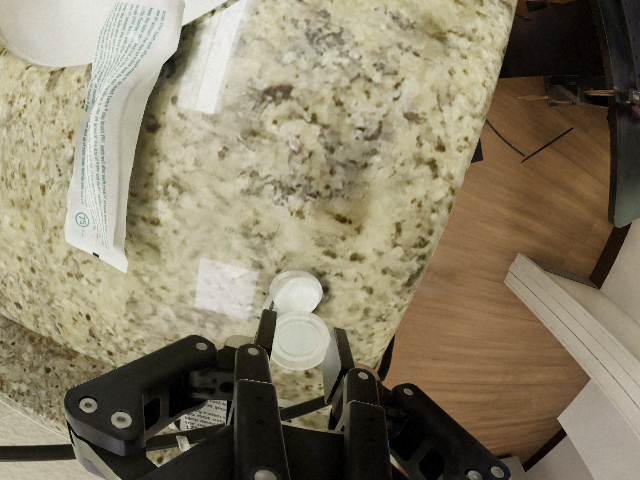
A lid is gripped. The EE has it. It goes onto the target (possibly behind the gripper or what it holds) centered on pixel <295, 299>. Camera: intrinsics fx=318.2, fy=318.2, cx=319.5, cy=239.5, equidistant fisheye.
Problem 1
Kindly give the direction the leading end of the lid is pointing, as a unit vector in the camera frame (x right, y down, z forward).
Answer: [-0.07, -0.23, 0.97]
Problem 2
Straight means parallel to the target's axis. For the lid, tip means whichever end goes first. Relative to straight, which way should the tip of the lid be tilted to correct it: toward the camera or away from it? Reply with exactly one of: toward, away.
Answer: toward
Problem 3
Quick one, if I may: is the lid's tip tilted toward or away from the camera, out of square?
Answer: Away
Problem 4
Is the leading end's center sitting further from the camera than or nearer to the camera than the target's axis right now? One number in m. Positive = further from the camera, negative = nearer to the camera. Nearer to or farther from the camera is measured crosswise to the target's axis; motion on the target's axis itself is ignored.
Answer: 0.0027
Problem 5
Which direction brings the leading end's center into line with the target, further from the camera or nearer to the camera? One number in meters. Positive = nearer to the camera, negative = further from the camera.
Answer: 0.0027
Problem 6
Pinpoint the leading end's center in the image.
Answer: (298, 337)
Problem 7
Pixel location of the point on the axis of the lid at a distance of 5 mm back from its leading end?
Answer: (298, 342)
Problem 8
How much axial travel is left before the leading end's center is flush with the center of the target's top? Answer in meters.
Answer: 0.0312 m
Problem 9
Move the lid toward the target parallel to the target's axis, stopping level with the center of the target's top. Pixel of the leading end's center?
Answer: (298, 303)
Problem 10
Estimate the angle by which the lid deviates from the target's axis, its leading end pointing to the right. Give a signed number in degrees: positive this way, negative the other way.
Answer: -1
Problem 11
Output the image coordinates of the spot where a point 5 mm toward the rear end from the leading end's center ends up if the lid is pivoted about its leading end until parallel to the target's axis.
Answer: (298, 343)
